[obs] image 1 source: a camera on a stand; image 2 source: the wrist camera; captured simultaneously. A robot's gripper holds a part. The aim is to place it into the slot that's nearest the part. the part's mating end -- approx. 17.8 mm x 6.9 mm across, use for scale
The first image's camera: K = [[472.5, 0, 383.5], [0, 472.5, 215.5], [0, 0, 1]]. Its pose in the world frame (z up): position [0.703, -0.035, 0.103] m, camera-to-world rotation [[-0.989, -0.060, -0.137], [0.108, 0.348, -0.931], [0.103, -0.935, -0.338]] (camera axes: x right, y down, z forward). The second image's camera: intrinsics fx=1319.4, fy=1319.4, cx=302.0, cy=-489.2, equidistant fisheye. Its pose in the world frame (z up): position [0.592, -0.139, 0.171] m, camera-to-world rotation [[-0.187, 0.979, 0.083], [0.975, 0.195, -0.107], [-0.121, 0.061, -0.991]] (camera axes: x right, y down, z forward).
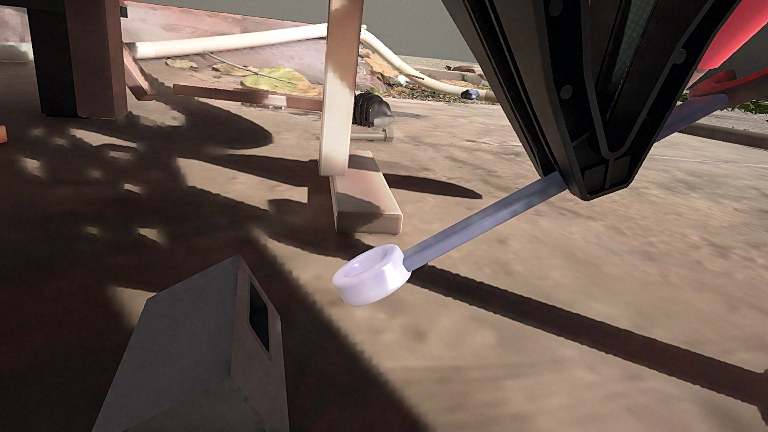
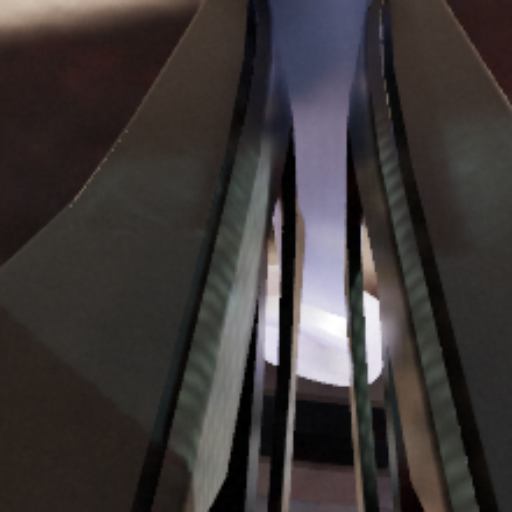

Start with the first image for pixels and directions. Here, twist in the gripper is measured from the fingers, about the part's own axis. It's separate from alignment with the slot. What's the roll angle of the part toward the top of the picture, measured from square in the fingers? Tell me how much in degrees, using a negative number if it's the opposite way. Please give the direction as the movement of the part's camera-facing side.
21
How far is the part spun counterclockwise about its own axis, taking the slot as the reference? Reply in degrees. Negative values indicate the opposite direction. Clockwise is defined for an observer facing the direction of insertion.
-13
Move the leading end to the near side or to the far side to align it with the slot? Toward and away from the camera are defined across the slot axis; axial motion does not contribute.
Near side
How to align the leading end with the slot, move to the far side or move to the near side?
Near side
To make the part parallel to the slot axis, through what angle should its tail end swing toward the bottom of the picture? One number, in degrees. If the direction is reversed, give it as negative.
1
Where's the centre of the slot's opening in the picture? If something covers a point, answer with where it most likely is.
(259,314)
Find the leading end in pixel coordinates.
(337,292)
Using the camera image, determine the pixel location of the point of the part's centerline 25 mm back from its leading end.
(432,242)
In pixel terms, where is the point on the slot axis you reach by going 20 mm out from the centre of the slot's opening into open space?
(339,274)
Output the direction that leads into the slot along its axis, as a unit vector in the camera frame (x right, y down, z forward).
[-0.89, 0.45, -0.07]
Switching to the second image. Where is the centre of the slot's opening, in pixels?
(316,431)
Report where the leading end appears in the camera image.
(315,354)
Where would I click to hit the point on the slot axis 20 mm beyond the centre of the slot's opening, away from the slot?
(315,382)
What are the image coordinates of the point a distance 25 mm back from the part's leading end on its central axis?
(310,272)
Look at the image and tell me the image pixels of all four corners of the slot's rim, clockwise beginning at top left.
(245,392), (398,409), (390,470), (234,452)
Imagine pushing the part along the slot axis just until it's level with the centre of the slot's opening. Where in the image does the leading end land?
(317,400)
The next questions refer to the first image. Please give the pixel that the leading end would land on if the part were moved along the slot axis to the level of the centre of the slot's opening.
(268,327)
